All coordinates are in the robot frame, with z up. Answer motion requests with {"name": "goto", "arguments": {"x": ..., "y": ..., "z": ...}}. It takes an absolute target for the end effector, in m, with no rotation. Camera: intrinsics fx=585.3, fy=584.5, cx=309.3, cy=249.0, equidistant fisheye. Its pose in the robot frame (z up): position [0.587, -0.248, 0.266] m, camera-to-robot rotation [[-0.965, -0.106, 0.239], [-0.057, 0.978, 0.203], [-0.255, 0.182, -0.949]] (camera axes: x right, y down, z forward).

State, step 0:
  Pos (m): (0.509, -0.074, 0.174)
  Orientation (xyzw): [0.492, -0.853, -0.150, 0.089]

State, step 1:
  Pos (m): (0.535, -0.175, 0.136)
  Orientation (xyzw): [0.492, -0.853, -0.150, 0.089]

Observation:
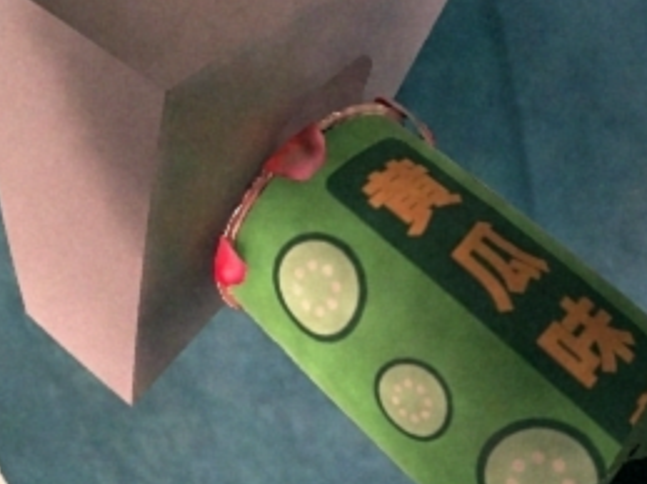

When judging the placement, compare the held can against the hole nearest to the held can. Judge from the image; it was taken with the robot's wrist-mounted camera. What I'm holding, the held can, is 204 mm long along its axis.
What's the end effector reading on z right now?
0.136
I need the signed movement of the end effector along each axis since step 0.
(0.026, -0.101, -0.038)
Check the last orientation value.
[0.492, -0.853, -0.150, 0.089]
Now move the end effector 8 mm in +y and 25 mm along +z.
{"name": "goto", "arguments": {"x": 0.535, "y": -0.167, "z": 0.161}}
